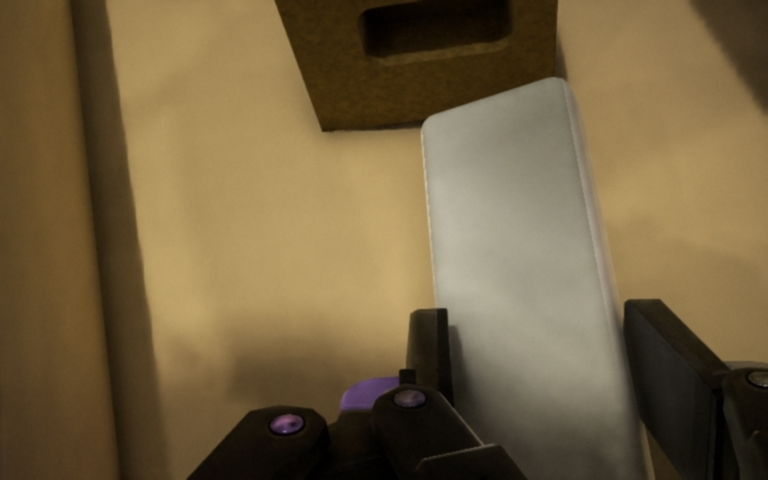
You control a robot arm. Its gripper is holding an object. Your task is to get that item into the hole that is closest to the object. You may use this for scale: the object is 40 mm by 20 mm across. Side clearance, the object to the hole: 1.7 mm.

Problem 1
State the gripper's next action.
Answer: Swing the object's rear end 4° nearer to the camera, pivoting on its leading end. Roll it 17° clockwise, as seen from its rear end. Move the object 14 mm to the left. Then guide it straight in.
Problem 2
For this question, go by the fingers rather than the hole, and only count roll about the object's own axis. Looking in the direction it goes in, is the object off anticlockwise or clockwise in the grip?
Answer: anticlockwise
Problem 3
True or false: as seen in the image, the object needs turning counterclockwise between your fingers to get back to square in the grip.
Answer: False
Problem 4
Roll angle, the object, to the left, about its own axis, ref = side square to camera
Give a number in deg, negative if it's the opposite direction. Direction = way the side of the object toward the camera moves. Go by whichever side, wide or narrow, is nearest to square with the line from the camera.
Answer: 14
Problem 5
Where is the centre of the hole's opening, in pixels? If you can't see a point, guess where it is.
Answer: [436, 30]
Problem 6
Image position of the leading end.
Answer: [499, 109]
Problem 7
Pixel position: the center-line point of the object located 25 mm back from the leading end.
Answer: [510, 192]
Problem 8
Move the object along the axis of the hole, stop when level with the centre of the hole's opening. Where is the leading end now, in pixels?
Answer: [486, 21]
